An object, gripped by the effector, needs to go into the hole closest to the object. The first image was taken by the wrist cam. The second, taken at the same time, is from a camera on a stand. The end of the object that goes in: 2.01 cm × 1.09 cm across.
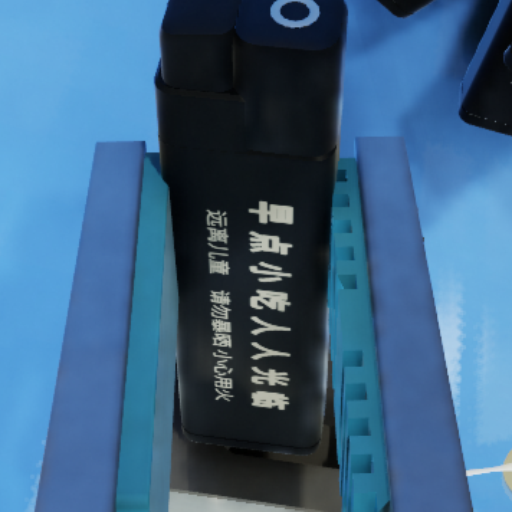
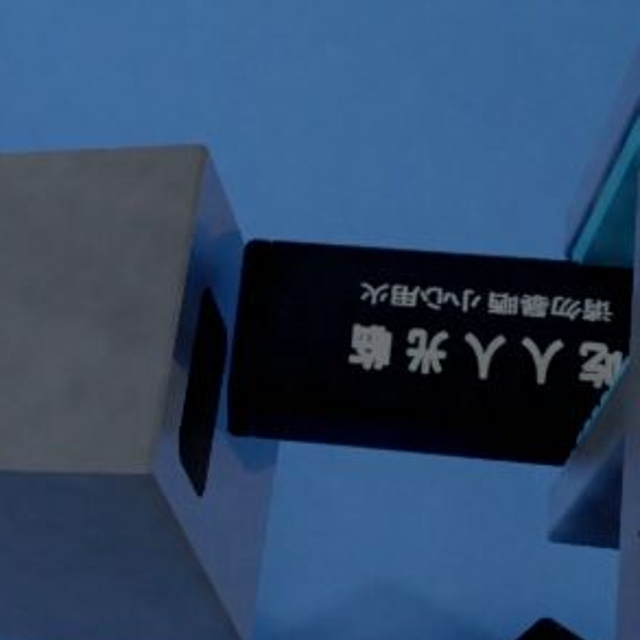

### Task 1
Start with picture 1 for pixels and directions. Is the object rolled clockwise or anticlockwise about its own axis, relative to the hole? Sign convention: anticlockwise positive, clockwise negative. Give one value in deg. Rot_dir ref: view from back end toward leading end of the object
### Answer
0.4
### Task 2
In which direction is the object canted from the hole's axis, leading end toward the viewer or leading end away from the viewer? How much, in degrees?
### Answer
12.3° toward
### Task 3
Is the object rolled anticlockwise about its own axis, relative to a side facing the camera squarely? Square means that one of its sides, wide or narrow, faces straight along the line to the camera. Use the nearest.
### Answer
No
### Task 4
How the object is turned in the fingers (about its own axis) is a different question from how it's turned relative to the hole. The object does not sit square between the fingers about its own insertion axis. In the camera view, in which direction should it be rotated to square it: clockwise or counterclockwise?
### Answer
Counterclockwise
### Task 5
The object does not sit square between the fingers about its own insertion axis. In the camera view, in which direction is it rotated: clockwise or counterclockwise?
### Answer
Clockwise
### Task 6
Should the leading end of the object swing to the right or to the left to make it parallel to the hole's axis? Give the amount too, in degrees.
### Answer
0.5° right
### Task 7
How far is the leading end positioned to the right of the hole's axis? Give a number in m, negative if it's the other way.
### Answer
-0.0062
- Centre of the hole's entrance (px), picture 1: [296, 422]
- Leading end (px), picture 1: [254, 418]
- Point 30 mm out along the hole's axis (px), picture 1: [299, 341]
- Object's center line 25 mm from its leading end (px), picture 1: [253, 315]
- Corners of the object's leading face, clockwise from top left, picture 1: [193, 378], [327, 394], [318, 461], [179, 443]
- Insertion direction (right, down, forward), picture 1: [0.00, 0.58, 0.81]
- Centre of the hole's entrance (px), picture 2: [203, 391]
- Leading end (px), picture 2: [235, 336]
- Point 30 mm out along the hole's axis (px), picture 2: [499, 393]
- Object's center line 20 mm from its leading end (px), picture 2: [431, 352]
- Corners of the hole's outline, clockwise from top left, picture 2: [205, 277], [229, 335], [202, 506], [175, 453]
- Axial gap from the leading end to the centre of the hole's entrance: 0.0028 m
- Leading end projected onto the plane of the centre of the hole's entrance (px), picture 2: [208, 336]
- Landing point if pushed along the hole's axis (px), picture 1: [254, 425]
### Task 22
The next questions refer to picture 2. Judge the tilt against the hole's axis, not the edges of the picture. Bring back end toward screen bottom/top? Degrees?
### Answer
Toward screen top, 4.9°
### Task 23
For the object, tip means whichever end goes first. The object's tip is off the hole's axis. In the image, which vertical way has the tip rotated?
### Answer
Up
